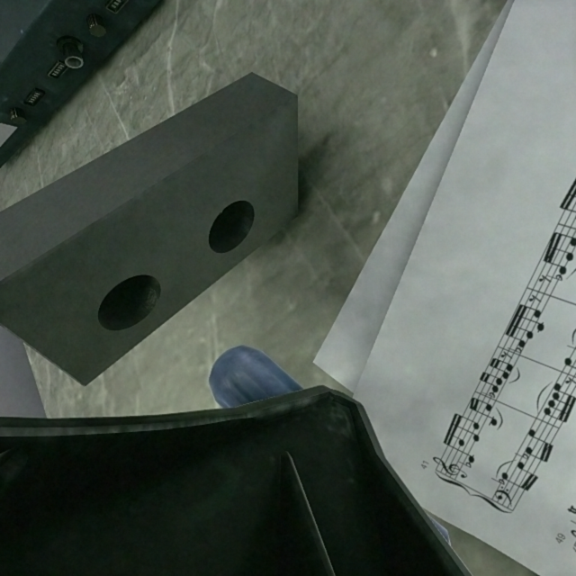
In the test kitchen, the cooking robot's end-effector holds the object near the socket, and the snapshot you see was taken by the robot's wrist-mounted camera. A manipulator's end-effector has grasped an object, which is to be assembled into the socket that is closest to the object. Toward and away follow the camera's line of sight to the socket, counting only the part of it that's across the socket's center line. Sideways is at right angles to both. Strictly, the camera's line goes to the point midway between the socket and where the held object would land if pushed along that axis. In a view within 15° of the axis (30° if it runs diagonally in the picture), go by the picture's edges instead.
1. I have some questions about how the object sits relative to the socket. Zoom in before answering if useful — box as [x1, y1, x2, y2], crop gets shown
[50, 190, 290, 430]
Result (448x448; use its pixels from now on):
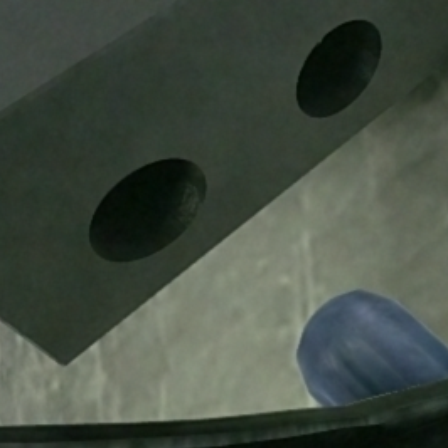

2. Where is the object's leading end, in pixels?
(325, 318)

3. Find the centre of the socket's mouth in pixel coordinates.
(151, 211)

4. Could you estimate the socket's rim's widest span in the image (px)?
135 px

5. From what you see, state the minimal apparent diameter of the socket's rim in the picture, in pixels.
80 px

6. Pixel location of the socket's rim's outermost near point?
(118, 181)

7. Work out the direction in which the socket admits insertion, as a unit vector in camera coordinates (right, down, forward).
[-0.73, -0.57, 0.39]

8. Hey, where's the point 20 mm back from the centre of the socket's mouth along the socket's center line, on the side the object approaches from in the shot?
(219, 281)

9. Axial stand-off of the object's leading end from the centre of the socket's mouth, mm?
34.7 mm

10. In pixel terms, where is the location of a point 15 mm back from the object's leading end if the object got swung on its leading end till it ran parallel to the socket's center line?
(386, 377)

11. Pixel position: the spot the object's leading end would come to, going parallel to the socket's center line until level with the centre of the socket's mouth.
(203, 201)

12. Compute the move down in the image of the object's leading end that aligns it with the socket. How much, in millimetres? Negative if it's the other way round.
7.7

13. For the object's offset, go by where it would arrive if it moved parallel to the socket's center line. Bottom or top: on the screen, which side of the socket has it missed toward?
top

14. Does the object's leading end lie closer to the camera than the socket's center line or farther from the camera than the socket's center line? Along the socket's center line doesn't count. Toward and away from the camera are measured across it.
farther

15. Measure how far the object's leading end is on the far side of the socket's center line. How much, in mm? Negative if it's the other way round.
8.2
